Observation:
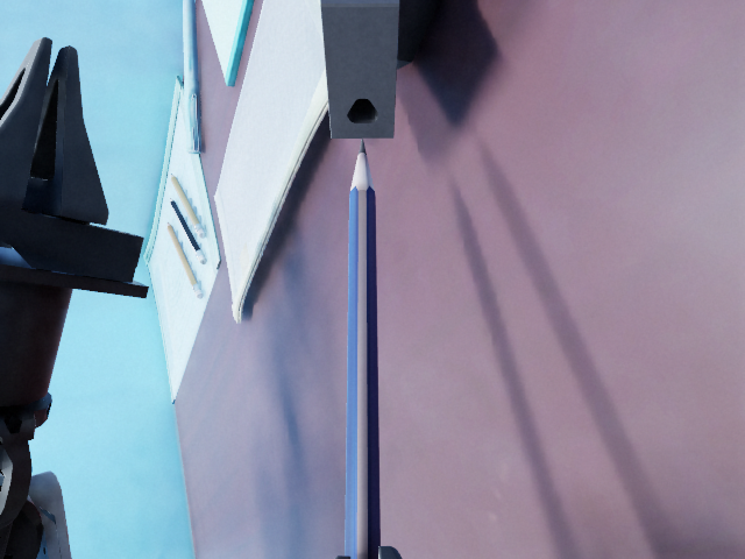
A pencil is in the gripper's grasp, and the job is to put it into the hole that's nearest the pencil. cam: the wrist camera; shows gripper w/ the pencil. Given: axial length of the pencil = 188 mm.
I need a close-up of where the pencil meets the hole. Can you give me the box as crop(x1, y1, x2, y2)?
crop(270, 60, 440, 230)
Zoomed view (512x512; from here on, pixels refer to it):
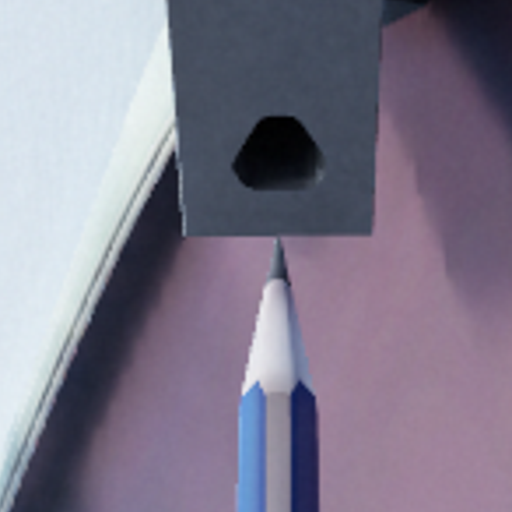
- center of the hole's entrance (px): (279, 157)
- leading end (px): (278, 239)
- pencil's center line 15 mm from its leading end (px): (278, 366)
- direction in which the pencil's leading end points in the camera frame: [-0.01, -0.89, 0.45]
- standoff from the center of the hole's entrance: 6.1 mm
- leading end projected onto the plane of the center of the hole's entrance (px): (278, 197)
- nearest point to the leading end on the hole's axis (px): (279, 200)

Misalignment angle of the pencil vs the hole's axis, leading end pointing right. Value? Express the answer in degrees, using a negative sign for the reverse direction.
0

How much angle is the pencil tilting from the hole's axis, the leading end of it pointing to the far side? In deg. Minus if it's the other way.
-8

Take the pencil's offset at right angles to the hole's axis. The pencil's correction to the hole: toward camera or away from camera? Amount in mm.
Toward camera, 4.7 mm.

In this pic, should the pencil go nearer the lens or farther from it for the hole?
Nearer
